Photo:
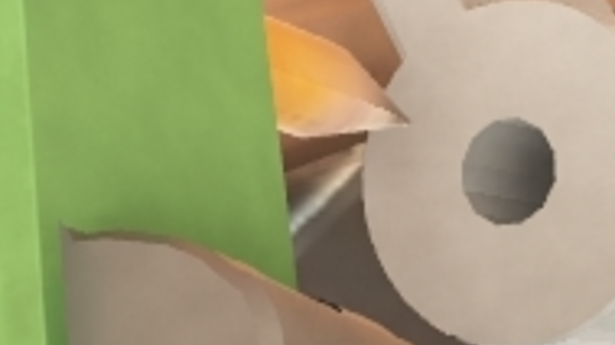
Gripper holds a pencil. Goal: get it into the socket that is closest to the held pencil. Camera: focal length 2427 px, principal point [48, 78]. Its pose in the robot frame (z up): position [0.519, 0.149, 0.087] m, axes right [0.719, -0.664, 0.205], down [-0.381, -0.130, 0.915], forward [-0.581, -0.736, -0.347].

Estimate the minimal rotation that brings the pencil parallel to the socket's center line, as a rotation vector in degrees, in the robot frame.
[3, 0, 4]
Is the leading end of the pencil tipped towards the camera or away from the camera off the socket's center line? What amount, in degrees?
1 degree away
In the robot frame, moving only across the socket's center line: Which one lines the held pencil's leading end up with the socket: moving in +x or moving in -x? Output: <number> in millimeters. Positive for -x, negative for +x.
0.9
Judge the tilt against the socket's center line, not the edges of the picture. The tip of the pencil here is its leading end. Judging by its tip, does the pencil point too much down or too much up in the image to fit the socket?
down
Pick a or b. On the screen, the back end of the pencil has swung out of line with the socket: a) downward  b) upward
b
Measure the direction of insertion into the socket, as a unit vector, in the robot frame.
[0.00, -1.00, 0.00]
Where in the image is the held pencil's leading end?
[411, 123]
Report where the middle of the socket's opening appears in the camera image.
[507, 171]
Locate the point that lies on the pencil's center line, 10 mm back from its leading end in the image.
[339, 96]
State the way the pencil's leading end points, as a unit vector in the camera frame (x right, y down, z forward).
[0.63, 0.21, 0.75]
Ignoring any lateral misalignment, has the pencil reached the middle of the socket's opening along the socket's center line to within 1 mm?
No
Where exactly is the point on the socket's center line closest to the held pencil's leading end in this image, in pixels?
[408, 152]
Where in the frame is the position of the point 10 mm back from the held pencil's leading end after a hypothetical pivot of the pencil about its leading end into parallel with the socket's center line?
[334, 107]
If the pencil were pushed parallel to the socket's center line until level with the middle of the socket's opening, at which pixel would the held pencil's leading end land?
[510, 144]
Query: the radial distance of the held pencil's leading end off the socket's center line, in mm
2.2
